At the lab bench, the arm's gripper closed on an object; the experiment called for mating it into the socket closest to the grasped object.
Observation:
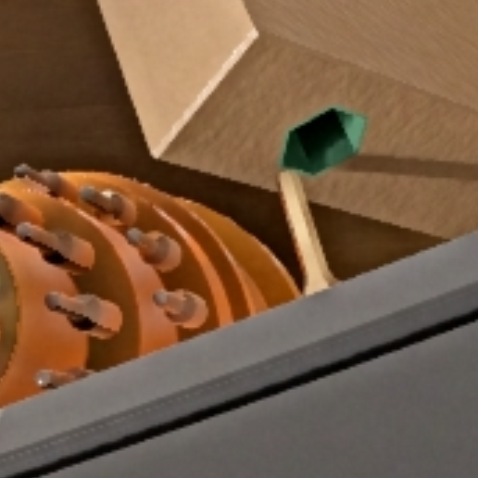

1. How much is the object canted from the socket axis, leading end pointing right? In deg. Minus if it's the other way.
7
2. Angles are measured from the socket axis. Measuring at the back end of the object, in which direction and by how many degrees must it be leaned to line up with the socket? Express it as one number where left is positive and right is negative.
-7°
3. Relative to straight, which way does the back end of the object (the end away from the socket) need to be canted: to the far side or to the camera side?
Camera side
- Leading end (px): (284, 170)
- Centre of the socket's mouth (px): (323, 142)
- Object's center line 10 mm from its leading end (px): (318, 282)
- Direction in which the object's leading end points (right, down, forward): [-0.28, -0.91, 0.31]
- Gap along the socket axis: 1.4 mm
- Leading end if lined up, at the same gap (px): (328, 153)
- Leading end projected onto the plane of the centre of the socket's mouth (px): (279, 158)
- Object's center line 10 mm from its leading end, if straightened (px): (324, 261)
